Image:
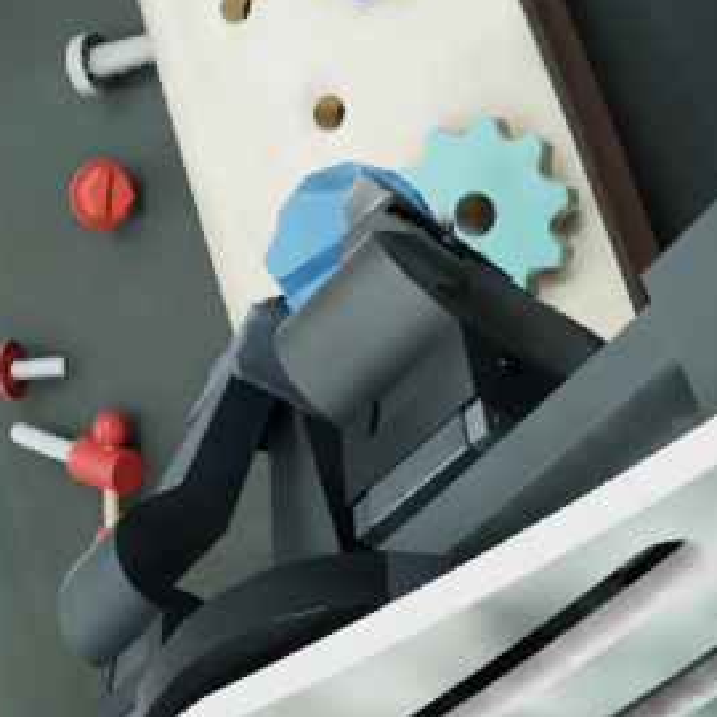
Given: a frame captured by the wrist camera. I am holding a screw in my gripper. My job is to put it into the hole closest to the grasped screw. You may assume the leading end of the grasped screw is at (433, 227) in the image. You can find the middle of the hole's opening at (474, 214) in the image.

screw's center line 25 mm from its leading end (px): (393, 239)
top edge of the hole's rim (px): (474, 191)
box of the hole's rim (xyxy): [454, 192, 495, 237]
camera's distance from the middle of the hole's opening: 26.7 cm
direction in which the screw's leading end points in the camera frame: [0.41, -0.14, 0.90]
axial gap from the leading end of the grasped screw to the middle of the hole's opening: 31.6 mm
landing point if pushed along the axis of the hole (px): (490, 227)
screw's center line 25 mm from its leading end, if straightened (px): (378, 228)
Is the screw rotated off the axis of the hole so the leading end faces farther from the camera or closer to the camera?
farther
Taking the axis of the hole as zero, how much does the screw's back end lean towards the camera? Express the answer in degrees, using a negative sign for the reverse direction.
8.0
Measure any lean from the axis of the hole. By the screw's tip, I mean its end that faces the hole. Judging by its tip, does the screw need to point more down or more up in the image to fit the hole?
down
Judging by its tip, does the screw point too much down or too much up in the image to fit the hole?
up
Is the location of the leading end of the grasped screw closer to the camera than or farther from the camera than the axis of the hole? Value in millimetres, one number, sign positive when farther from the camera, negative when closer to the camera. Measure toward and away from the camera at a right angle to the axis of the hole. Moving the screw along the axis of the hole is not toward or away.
-4.5
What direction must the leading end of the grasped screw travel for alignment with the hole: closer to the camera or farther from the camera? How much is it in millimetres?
4.5 mm farther
